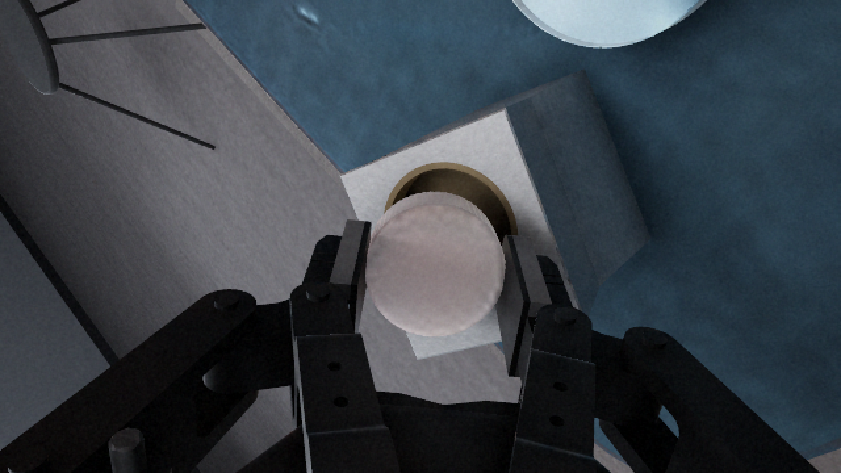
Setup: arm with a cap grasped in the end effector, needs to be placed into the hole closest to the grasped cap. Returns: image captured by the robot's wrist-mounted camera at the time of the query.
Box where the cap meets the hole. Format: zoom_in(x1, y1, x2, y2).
zoom_in(270, 120, 530, 380)
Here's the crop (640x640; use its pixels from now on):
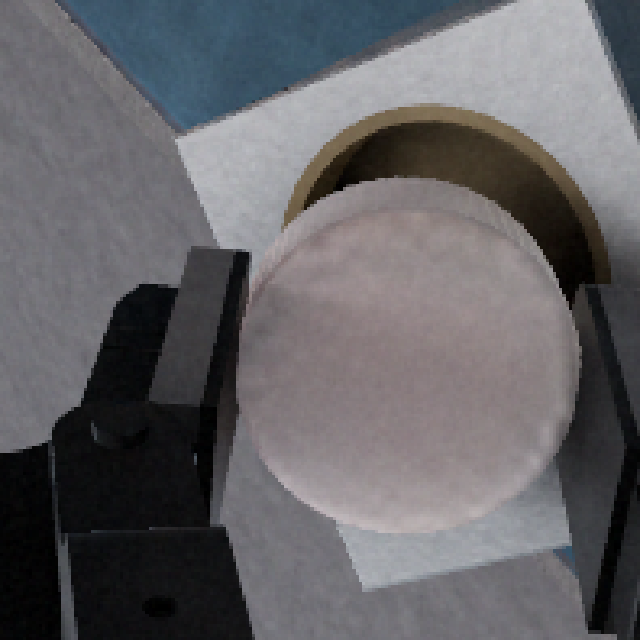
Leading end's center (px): x=403, y=332
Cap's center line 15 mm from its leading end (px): x=407, y=373
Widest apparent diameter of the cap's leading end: 320 px
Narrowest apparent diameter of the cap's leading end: 303 px
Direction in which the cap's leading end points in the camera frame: [-0.01, -0.27, 0.96]
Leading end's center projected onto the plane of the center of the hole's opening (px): x=430, y=309
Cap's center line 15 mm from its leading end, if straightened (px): x=355, y=374
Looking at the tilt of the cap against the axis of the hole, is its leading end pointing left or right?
Left
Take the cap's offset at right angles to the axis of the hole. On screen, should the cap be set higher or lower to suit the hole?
higher
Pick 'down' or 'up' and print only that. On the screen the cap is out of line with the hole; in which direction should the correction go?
up
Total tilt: 23°
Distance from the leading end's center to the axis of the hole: 4.4 mm
